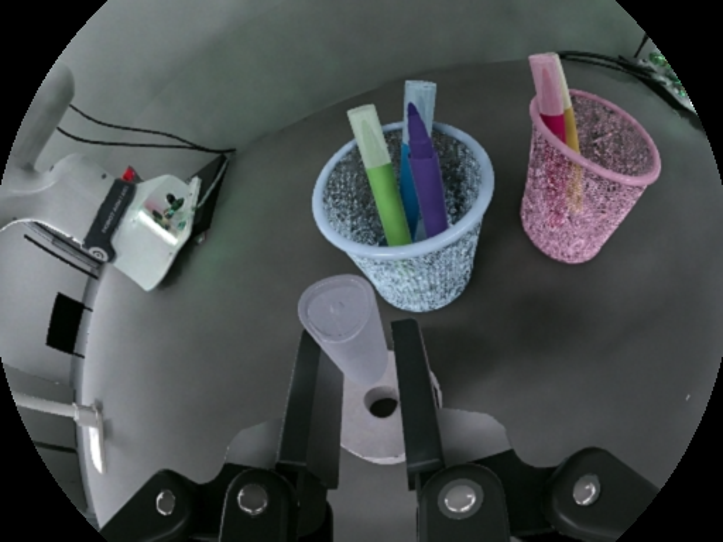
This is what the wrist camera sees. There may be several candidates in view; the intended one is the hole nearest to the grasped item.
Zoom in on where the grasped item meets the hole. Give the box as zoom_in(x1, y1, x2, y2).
zoom_in(250, 250, 520, 520)
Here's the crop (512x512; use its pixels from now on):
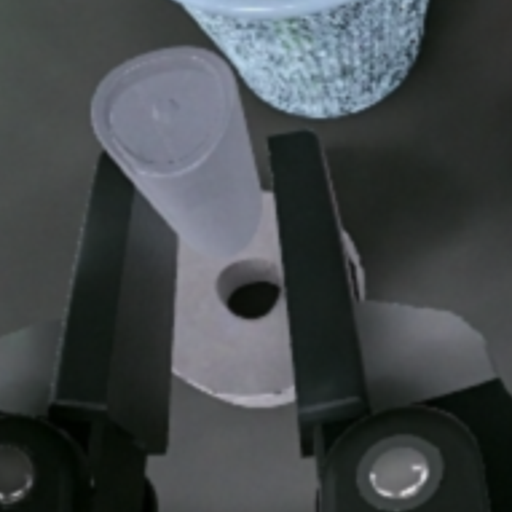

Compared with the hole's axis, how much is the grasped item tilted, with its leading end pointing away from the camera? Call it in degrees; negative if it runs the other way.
8.0

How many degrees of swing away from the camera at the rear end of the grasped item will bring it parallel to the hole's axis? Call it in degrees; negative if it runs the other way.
8.0

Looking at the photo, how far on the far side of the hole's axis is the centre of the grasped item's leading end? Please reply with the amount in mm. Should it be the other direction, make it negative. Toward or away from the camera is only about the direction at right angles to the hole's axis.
-5

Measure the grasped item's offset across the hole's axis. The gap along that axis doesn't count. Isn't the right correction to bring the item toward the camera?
No
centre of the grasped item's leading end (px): (217, 211)
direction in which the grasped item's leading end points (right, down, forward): [0.17, 0.62, 0.77]
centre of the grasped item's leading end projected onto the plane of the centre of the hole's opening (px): (253, 304)
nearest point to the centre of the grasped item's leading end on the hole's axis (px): (212, 186)
